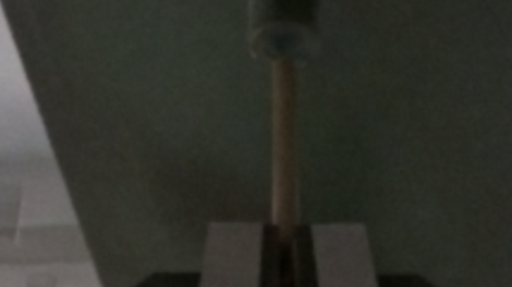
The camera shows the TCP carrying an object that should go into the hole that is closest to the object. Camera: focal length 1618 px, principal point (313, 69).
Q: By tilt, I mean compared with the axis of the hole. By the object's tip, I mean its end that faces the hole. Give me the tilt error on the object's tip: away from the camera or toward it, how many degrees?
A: Away from the camera, 13°
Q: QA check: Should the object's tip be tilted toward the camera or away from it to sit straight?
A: The tip should be tilted 13° toward the camera.
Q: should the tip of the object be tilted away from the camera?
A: no
